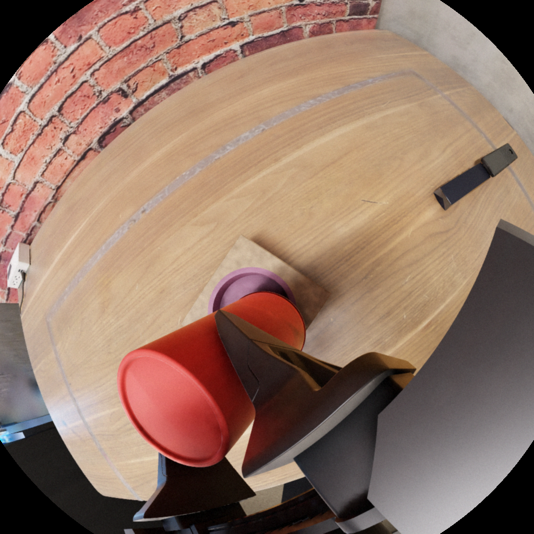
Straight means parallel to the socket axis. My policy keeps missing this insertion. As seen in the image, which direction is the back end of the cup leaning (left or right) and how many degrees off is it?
Left, 6 degrees

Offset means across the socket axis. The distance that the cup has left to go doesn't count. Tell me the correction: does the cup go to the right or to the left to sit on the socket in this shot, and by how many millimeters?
To the left, 16 millimeters

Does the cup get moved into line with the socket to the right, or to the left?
left

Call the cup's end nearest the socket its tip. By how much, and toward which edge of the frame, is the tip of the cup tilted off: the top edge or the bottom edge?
6° toward the top edge

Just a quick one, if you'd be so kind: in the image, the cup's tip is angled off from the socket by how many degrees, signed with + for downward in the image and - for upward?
-6°

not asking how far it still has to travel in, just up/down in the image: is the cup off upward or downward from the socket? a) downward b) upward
a
